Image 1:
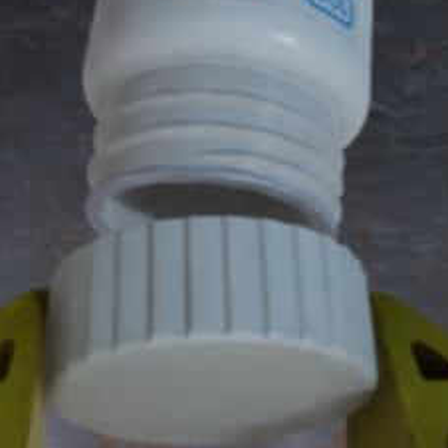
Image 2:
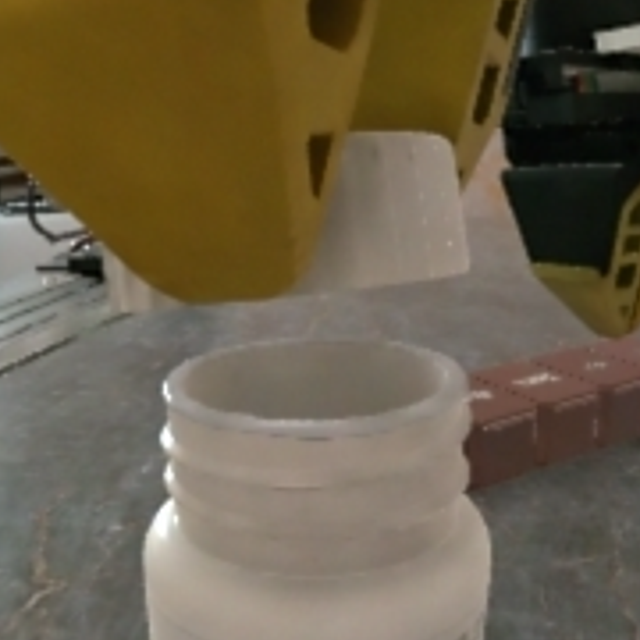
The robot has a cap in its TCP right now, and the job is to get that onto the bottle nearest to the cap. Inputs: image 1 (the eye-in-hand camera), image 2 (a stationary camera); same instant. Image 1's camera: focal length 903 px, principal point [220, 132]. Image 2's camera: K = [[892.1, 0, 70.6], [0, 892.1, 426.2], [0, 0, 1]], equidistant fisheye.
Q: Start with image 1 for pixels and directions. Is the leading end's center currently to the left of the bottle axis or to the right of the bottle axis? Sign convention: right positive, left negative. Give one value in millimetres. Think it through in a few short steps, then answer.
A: Leading end at [208, 291], bottle at [209, 229]
Gap along the axis ≈ 9.9 mm
Pushed straight on, it lands at [216, 222]
Its miss has a component of 6.3 px right
Scale that way ≈ 7.12 px/mm
Offset = 6.3 / 7.12 = 0.9 mm
Answer: 0.9

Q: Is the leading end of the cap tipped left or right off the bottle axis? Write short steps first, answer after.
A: Leading end at [208, 291]
10 mm back along its center line: [211, 363]
If it were straight, that would be at [200, 365]
The difference has a component of 10.1 px right
At about 7.8 px/mm, that's 10.1 / 7.8 = 1.3 mm
Its rear end leans asin(1.3 / 10) = 7° that way, so its leading end points left
Answer: Left

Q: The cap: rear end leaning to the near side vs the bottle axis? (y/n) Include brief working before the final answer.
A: If it were straight, the cap would be seen about 72° from end-on
It's seen about 66° from end-on
Its rear end leans 72 - 66 = 6° to the near side, so its leading end points to the far side
Answer: Yes

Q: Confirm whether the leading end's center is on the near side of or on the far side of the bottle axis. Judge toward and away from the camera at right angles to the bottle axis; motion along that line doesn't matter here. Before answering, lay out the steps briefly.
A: Image 1: leading end at [208, 291], bottle at [209, 229]
Image 2: leading end at [289, 288], bottle at [314, 374]
Let g be the gap along the axis, d the offset away from image 1's camera, and s the offset to the right in image 1
s ≈ 0.9 mm
In image 1 it looks 8.2 mm out along the axis: 0.93 g + 0.37 d = 8.2
In image 2 it looks -2.4 mm across the axis (right is positive): 0.95 d + 0.31 s = -2.4
Solving: g = 9.9 mm, d = -2.8 mm
Answer: Near side
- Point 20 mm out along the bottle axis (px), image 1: [193, 370]
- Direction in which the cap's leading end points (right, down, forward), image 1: [-0.03, -0.83, 0.56]
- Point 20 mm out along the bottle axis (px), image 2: [304, 201]
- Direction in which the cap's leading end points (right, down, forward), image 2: [0.14, 0.98, 0.16]
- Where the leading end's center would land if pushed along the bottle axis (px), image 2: [293, 370]

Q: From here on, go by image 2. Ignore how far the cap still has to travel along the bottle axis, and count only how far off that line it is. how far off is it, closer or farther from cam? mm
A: farther, 1.7 mm

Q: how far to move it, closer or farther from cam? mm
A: closer, 1.7 mm
